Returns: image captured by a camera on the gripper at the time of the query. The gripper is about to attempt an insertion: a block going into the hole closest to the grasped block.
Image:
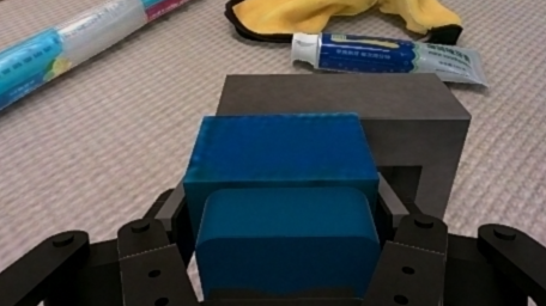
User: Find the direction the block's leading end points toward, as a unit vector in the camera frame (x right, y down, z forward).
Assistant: [0.01, -0.47, 0.88]
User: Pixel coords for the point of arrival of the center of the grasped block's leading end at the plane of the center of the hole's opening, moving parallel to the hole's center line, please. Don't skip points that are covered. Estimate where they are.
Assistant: [281, 167]
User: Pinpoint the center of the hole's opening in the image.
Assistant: [345, 217]
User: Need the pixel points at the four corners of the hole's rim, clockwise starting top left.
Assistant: [279, 166], [422, 165], [401, 261], [280, 261]
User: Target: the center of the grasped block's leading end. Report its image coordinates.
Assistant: [281, 173]
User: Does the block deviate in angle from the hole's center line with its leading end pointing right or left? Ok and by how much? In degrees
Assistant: 0°
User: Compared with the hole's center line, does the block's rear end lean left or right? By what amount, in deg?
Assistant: 0°
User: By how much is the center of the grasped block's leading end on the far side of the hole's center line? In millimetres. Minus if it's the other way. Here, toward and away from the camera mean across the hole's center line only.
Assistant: -36
